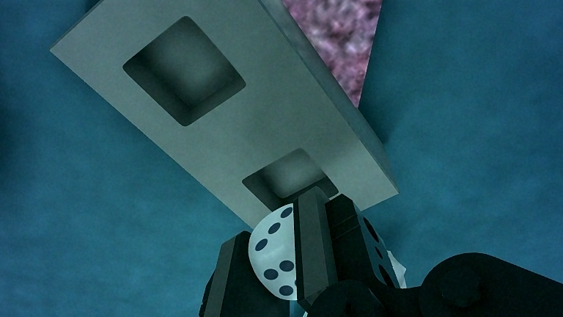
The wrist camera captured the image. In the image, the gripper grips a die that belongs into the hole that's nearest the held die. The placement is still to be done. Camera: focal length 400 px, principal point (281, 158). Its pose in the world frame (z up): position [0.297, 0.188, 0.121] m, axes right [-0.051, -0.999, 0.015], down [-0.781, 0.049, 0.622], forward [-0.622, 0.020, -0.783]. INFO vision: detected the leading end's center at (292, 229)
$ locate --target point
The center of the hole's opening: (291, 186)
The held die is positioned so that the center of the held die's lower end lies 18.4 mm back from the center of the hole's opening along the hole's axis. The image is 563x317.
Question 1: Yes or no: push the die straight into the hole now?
No. Swing the die's tail end 12° further from the camera, pivoting on its leading end. Then guide it straight in.

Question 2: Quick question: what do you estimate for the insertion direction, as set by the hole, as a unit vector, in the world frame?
[0.00, 0.00, -1.00]

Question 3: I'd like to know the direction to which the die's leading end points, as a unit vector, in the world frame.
[-0.21, 0.01, -0.98]

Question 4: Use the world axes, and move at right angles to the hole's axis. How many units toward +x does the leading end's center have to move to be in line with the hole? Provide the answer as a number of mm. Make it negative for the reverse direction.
-0.3

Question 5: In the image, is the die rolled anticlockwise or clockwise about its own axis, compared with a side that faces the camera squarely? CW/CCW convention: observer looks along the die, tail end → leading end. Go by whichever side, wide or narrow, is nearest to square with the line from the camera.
anticlockwise

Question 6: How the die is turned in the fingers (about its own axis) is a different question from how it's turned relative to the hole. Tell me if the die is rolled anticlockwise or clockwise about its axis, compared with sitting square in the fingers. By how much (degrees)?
clockwise, 1°
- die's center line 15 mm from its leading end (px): (294, 266)
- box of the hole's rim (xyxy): [239, 145, 341, 221]
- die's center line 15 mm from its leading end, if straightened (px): (294, 274)
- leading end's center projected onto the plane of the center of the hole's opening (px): (290, 186)
